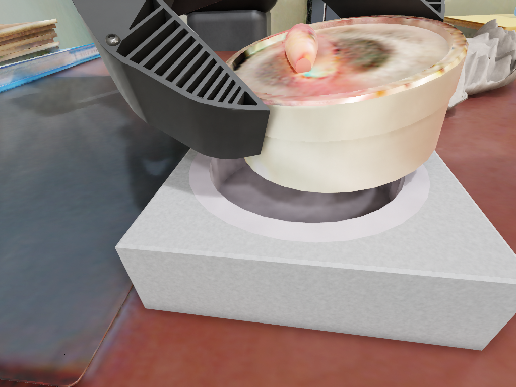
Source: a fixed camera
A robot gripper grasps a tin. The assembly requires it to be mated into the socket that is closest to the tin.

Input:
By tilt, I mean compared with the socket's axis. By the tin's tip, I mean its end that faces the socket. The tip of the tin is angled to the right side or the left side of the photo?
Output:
It is angled to the right side.
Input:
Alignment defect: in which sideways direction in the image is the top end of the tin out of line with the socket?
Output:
Left
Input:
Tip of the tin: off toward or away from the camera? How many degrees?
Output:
Away, 8°
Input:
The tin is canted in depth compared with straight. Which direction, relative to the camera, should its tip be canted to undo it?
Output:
Toward the camera
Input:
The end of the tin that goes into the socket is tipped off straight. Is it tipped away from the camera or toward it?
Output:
away
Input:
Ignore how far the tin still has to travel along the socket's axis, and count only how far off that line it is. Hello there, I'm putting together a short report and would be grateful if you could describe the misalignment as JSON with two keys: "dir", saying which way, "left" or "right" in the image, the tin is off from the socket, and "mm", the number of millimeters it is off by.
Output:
{"dir": "right", "mm": 11}
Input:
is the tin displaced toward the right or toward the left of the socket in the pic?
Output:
toward the right
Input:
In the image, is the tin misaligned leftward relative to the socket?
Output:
No
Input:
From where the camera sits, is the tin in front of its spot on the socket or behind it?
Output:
behind
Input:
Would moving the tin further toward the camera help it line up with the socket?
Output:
Yes
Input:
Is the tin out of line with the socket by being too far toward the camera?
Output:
No
